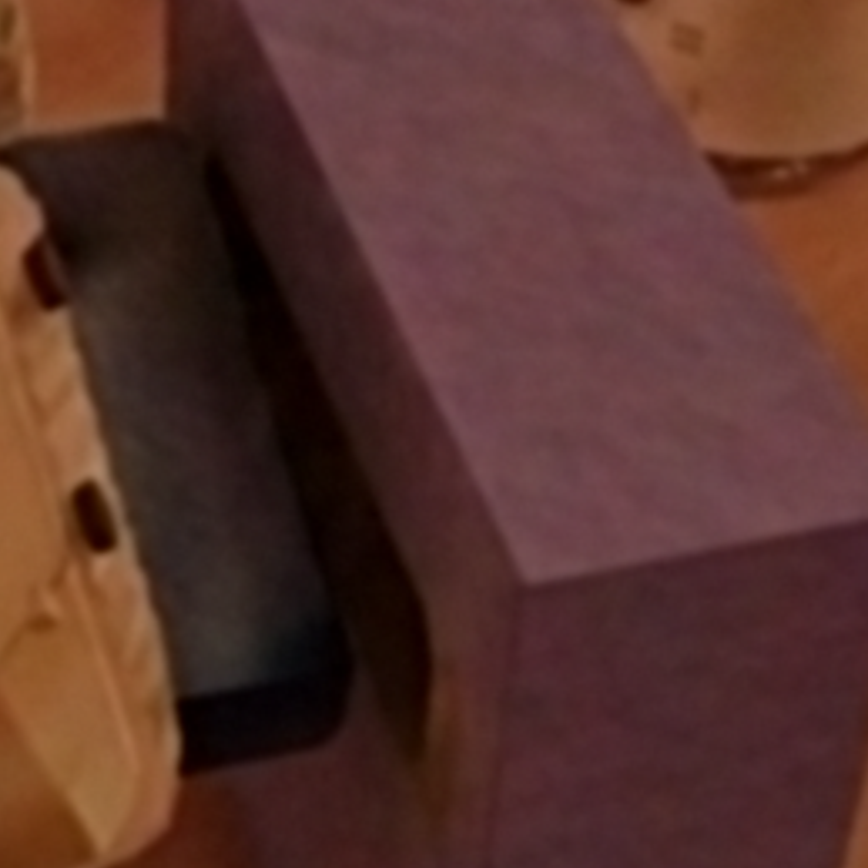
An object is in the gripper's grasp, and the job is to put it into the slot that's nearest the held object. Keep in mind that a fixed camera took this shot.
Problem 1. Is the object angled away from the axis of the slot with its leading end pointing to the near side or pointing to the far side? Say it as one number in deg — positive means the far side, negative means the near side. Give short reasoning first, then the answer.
If it were straight, the object would be seen about 77° from end-on
It's seen about 79° from end-on
Its tail end leans 79 - 77 = 2° to the far side, so its leading end points to the near side
Answer: -2
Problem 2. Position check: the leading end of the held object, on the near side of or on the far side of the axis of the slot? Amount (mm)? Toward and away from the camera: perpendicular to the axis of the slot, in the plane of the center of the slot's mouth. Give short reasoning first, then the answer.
Leading end at (266,410), slot at (305,436)
Gap along the axis ≈ 3.3 mm
Pushed straight in, it lands at (295,405)
Its miss has a component of 4.6 px to the far side
Scale that way ≈ 2.15 px/mm
Offset = 4.6 / 2.15 = 2.1 mm
Answer: 2.1 mm to the far side
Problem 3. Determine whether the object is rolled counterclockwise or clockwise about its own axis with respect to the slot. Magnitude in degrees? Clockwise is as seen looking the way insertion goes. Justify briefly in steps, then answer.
Across its leading end, its midline runs from (186,155) to (359,702)
Matched to the slot, that would run from (185,199) to (362,659)
So it's rolled about 11° clockwise
Answer: 11 degrees clockwise
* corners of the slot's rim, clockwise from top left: (205,125), (436,635), (420,793), (201,277)
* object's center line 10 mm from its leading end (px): (178,425)
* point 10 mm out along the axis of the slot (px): (217,451)
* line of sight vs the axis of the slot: 76 degrees
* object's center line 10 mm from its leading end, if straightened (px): (178,425)
